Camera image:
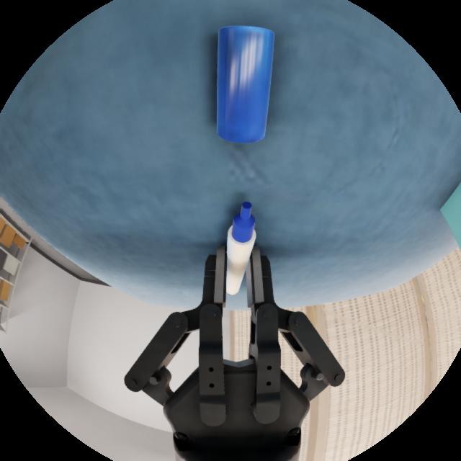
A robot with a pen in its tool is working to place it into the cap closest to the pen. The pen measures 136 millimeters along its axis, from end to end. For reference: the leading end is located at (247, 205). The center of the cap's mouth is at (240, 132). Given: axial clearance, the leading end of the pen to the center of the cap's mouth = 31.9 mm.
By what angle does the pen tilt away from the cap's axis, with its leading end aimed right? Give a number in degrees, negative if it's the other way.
1.2

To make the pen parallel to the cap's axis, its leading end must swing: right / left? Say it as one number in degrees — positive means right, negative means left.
-1.2

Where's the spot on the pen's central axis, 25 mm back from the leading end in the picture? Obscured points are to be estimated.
(241, 236)

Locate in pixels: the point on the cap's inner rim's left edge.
(218, 131)

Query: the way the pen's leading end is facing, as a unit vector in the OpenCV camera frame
[0.04, -0.55, -0.83]

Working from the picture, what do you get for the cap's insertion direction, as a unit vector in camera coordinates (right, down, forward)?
[0.02, -0.56, -0.83]

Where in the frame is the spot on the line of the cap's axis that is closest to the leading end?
(236, 203)

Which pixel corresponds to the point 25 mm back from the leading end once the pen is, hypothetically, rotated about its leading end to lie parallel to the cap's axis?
(242, 236)

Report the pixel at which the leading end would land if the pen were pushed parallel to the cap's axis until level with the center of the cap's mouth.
(255, 134)
